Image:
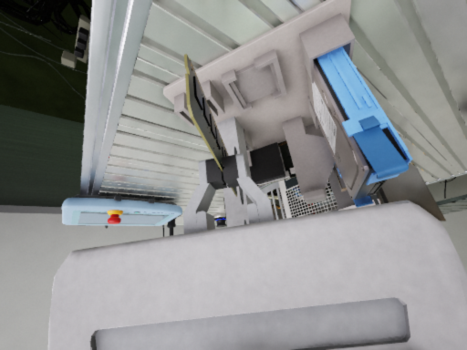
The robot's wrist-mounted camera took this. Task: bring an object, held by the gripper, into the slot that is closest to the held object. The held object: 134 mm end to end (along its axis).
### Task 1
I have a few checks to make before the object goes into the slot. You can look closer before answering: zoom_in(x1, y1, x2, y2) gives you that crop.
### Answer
zoom_in(100, 100, 290, 290)
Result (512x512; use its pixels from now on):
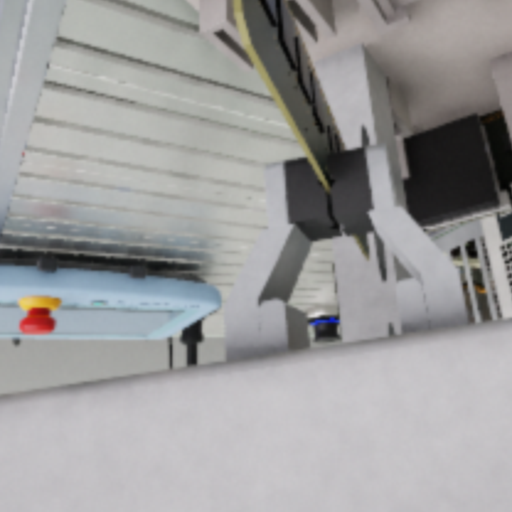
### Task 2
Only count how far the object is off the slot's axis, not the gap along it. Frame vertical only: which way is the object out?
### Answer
Toward the bottom
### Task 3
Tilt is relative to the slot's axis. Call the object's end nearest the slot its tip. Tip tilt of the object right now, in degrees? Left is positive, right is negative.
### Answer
+16°
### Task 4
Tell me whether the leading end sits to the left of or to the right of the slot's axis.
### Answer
right
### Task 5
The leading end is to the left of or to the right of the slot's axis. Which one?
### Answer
right
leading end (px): (364,222)
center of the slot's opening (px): (379,247)
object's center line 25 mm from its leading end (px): (353,200)
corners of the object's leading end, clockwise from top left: (357,189), (360,188), (370,257), (367,258)
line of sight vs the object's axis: 19°
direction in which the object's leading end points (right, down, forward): [0.15, 0.34, 0.93]
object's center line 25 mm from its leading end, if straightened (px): (333,201)
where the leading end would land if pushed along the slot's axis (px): (407,252)
